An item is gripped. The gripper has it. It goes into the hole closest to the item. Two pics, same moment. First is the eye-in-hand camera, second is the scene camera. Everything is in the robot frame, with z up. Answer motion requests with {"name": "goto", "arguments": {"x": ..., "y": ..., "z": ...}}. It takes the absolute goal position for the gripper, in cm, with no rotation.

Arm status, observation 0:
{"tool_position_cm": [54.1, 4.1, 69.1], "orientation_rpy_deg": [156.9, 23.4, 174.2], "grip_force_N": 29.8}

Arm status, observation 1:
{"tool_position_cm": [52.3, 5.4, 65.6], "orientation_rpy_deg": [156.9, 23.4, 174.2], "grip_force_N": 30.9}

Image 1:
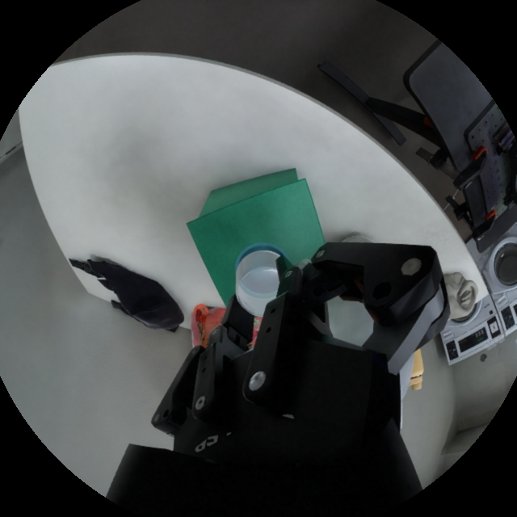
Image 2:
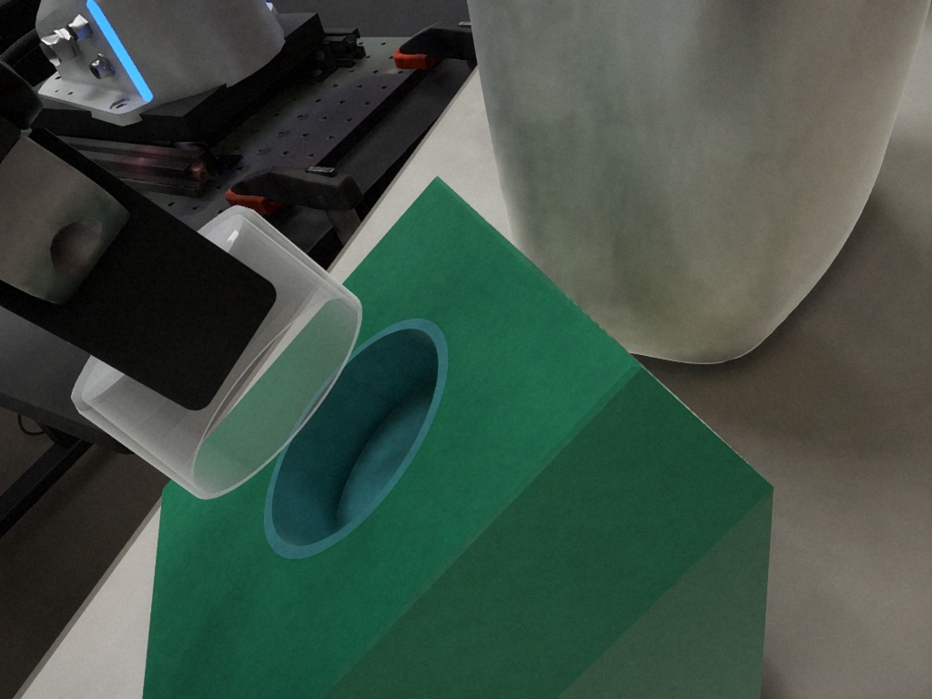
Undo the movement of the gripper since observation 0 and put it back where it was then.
{"name": "goto", "arguments": {"x": 54.1, "y": 4.1, "z": 69.1}}
